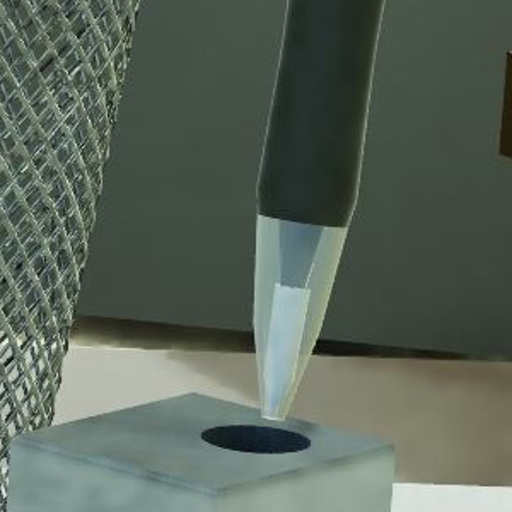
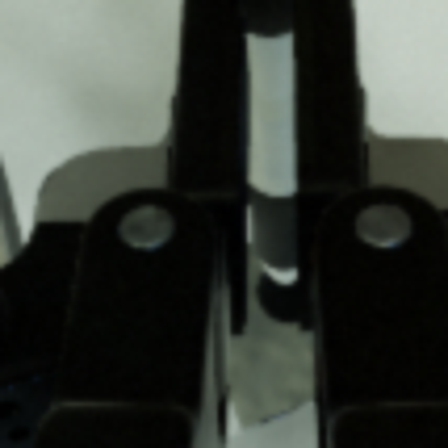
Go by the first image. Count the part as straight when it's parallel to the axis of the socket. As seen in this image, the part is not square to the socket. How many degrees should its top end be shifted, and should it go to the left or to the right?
4.3 degrees, to the left
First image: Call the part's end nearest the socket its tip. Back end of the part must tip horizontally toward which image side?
Left
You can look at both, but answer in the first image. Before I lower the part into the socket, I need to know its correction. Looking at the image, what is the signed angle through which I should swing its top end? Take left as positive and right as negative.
4.3°
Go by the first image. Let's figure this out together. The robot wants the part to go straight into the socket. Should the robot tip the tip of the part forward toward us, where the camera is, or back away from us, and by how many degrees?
Back away from us, 9.2 degrees.
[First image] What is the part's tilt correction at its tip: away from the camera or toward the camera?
The tip needs 9.2° away from the camera.
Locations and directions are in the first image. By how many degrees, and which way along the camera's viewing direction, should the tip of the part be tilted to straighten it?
9.2° away from the camera
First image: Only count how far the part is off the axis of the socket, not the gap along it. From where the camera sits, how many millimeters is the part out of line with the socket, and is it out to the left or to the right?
2 mm, to the right
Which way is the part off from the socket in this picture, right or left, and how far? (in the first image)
Right, 2 mm
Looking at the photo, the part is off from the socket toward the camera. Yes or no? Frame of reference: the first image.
No
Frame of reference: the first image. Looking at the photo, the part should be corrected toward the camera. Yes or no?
Yes
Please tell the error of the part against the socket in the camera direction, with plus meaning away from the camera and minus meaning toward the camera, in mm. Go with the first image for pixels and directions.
+2 mm
